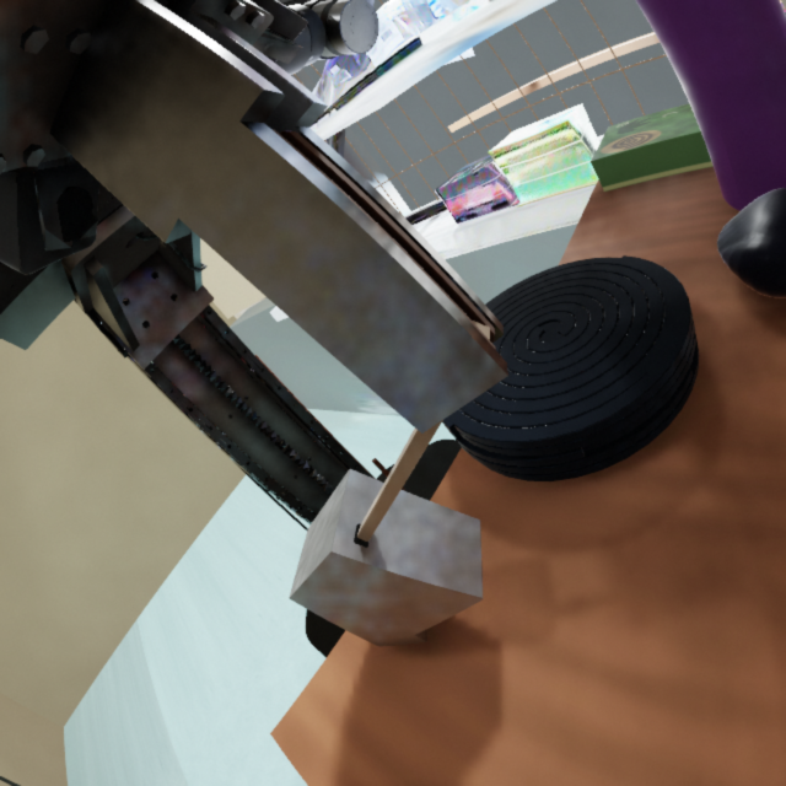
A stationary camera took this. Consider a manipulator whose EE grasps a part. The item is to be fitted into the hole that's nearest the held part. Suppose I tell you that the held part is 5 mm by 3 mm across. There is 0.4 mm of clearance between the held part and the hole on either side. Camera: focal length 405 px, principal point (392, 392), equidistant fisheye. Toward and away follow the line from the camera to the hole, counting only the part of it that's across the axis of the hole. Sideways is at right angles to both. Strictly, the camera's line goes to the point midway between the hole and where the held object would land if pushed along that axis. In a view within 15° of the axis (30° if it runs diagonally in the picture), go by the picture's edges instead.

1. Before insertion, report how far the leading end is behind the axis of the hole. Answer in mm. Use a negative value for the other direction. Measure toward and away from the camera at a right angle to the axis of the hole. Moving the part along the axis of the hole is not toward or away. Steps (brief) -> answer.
Leading end at (365, 531), hole at (362, 535)
Gap along the axis ≈ 0.5 mm
Pushed straight in, it lands at (364, 532)
Its miss has a component of 3.2 px away from the viewer
Scale that way ≈ 3.37 px/mm
Offset = 3.2 / 3.37 = 0.9 mm
Final answer: 0.9

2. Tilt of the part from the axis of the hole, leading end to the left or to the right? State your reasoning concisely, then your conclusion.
Leading end at (365, 531)
50 mm back along its center line: (462, 362)
If it were straight, that would be at (496, 383)
The difference has a component of 38.8 px to the left
At about 6.35 px/mm, that's 38.8 / 6.35 = 6.1 mm
Its rear end leans asin(6.1 / 50) = 7° that way, so its leading end points to the right
Final answer: right

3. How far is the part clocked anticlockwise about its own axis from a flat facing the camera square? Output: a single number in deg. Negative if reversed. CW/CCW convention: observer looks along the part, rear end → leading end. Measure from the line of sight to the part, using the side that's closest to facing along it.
9

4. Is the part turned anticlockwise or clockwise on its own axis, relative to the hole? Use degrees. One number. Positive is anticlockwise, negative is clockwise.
-8
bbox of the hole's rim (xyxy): [353, 522, 371, 548]
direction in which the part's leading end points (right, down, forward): [-0.35, 0.75, 0.57]
